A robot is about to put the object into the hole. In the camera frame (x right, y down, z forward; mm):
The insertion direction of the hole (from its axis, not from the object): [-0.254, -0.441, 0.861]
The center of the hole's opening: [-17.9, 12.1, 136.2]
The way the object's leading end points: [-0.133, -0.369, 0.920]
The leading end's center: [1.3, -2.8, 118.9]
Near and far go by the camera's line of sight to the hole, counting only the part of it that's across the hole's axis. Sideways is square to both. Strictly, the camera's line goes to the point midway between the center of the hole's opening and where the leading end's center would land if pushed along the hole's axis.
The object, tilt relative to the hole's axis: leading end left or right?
Right
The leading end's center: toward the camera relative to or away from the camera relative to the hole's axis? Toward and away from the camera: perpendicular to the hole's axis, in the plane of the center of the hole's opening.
Toward
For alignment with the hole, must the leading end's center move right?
No
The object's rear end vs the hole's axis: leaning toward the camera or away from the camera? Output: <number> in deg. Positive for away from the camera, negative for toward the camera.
-7
